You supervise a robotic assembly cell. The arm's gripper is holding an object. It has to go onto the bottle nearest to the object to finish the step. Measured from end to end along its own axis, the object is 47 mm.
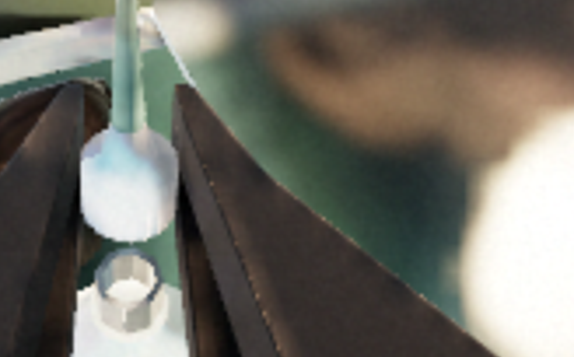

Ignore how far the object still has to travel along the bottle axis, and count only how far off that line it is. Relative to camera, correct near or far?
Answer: Near
